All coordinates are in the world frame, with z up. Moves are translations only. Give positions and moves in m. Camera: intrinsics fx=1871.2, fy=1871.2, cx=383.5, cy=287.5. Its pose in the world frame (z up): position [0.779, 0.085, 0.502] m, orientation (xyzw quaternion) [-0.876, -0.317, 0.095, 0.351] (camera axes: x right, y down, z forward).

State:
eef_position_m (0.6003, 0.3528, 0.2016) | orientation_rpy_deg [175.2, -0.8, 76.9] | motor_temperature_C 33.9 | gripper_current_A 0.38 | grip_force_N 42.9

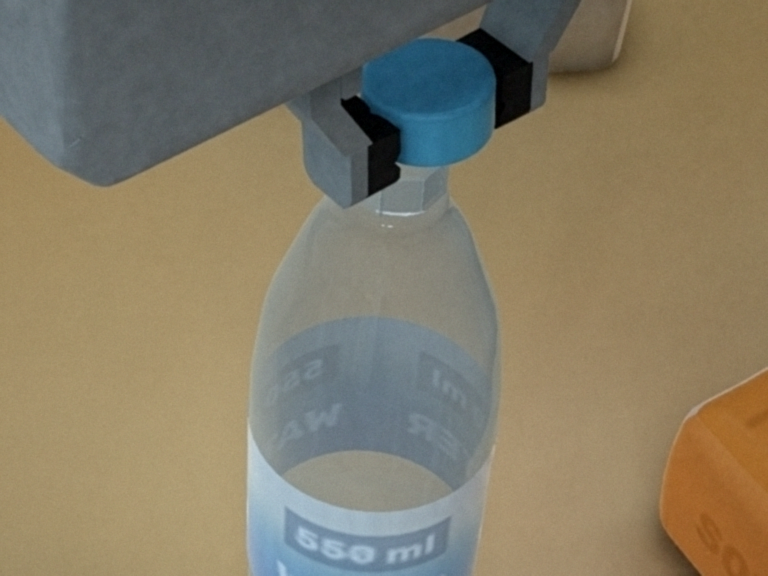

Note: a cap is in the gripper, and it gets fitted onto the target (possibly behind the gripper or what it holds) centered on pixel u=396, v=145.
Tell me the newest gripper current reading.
0.38 A
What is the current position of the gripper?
(0.6003, 0.3528, 0.2016)
